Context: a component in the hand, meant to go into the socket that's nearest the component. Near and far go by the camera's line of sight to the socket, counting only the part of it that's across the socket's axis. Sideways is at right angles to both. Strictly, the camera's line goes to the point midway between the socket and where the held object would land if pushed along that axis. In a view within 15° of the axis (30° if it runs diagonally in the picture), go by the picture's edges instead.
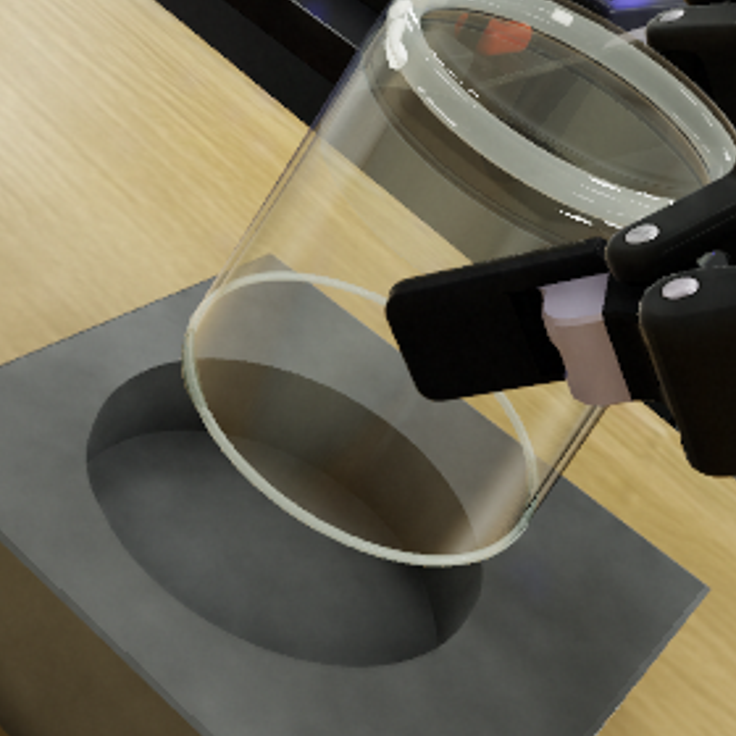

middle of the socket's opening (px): (288, 497)
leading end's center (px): (361, 413)
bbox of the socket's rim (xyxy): [86, 358, 482, 666]
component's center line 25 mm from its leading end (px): (415, 329)
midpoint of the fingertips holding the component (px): (403, 240)
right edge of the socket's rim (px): (478, 601)
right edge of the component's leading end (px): (531, 517)
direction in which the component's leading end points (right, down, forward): [-0.39, 0.73, 0.57]
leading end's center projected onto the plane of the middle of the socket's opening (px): (335, 460)

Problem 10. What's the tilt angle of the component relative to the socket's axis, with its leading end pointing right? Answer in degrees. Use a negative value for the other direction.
-4

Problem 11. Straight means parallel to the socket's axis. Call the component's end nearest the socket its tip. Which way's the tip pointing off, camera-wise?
Away from the camera.

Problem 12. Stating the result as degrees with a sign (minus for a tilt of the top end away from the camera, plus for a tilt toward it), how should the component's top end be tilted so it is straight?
-2°

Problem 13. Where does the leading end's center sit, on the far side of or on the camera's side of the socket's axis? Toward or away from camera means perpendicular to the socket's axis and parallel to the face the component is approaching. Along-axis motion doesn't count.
far side

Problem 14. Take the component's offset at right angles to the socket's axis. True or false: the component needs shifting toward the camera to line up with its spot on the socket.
True
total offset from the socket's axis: 19.6 mm
